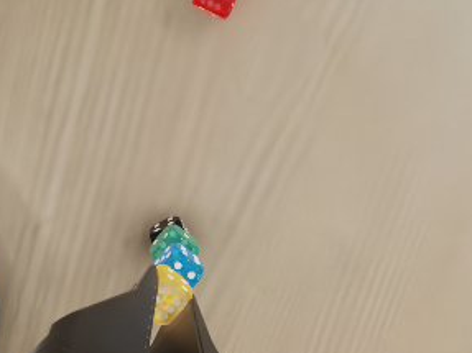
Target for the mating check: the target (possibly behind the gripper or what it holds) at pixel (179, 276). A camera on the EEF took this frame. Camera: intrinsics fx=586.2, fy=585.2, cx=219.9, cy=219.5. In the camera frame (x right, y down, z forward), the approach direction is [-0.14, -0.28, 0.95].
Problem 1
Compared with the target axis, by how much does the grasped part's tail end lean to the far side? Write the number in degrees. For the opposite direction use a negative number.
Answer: -1
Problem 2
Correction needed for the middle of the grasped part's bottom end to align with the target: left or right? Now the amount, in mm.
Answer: right, 5.9 mm
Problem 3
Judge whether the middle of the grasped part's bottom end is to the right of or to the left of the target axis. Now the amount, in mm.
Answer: left, 5.9 mm
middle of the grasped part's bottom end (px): [163, 286]
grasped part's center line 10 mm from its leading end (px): [163, 298]
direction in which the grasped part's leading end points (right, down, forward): [-0.09, -0.27, 0.96]
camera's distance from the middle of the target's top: 20.5 cm
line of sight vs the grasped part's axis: 22°
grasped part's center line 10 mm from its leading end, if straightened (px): [164, 298]
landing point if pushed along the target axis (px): [162, 277]
